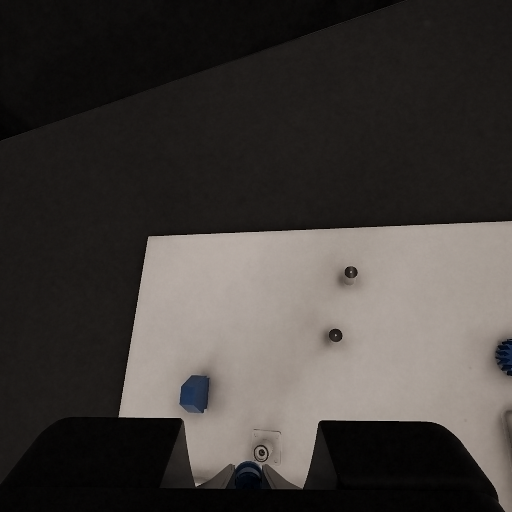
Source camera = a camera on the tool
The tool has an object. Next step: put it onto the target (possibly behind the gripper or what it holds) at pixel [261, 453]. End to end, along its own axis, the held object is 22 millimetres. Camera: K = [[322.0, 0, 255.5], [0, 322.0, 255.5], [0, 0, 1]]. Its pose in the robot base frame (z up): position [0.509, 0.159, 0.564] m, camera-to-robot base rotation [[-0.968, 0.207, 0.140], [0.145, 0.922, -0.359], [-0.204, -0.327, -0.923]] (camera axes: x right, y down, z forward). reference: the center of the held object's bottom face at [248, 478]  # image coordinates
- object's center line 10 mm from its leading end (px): [248, 486]
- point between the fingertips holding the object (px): [246, 473]
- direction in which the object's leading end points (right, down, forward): [-0.01, 0.34, 0.94]
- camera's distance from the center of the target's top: 20.7 cm
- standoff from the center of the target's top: 30.4 mm
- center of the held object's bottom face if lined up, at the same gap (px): [248, 469]
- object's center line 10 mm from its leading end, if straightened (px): [243, 486]
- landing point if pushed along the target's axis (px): [260, 461]
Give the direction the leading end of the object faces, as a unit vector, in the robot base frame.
[0.21, -0.03, -0.98]
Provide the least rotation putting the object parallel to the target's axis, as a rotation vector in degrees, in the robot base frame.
[2, 12, 0]
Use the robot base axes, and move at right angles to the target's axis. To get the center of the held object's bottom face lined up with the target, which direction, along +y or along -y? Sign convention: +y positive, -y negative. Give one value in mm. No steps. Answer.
-3.6
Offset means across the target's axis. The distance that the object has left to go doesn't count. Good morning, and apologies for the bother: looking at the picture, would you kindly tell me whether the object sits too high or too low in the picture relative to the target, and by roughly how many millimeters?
Too low, by 3.7 mm
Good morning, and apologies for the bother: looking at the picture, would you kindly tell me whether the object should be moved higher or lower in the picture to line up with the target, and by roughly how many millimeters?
Higher, by 3.7 mm
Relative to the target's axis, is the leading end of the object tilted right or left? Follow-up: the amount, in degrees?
left, 12°
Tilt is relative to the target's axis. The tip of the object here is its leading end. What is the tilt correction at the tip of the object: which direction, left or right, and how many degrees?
Right, 12°
